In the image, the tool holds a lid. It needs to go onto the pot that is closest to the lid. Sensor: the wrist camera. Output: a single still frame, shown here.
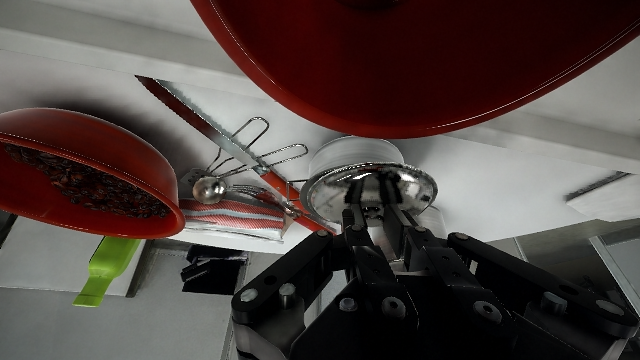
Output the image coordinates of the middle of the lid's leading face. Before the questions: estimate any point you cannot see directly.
(369, 199)
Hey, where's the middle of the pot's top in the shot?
(357, 201)
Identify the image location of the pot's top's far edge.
(360, 225)
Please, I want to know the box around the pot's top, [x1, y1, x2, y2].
[299, 166, 419, 225]
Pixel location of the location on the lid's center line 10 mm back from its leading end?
(370, 211)
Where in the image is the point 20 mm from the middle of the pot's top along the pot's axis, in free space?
(358, 223)
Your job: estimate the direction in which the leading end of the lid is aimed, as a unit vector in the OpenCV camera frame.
[0.03, -0.83, 0.56]
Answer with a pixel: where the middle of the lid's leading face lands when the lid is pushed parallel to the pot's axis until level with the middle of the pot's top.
(368, 189)
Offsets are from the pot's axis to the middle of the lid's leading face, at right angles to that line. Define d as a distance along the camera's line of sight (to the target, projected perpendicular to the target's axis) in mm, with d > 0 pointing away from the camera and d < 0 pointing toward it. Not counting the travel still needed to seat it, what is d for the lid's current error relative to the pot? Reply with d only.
-19.2
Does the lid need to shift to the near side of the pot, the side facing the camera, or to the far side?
far
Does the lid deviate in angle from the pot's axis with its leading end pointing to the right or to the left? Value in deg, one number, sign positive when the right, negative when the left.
-0.5
